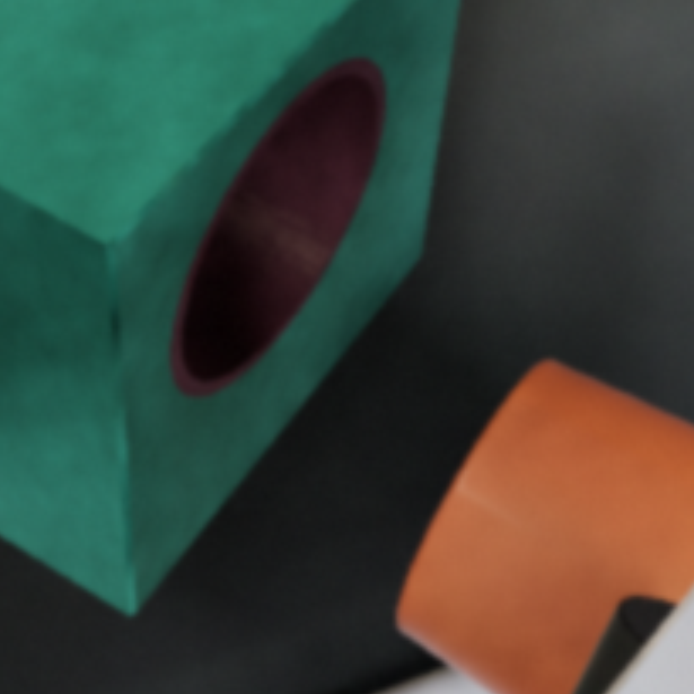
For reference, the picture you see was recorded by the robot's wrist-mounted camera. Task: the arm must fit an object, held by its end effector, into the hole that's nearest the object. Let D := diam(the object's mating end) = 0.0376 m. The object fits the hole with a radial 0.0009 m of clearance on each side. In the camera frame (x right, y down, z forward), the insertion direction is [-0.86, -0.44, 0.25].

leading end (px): (475, 491)
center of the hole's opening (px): (284, 229)
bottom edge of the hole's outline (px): (198, 381)
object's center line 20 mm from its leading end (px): (632, 582)
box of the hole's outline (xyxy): [181, 74, 376, 380]
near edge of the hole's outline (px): (232, 192)
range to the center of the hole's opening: 20.3 cm
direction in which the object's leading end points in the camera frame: [-0.86, -0.45, 0.24]
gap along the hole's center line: 33 mm
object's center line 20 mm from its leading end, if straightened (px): (633, 581)
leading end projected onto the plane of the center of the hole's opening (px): (235, 355)
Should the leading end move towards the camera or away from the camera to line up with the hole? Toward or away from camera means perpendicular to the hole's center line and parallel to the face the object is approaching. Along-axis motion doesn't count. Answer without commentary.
towards
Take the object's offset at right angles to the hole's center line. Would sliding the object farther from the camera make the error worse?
Yes
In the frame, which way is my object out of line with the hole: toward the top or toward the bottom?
bottom
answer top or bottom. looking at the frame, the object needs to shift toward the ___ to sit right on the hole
top
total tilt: 1 degree
